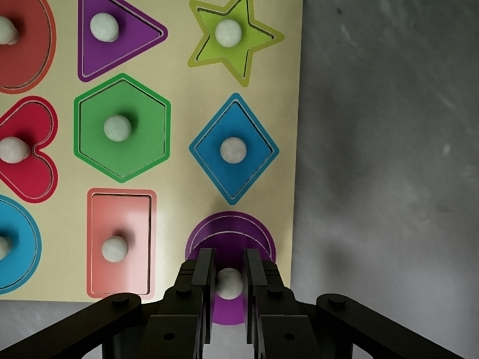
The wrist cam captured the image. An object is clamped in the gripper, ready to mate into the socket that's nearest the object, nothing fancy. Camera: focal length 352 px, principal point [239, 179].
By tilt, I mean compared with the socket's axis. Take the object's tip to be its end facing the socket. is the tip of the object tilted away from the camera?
yes
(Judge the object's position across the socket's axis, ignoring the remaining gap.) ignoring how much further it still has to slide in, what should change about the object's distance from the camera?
make it closer
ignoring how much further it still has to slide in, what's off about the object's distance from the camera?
it's too far
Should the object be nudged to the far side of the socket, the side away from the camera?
No
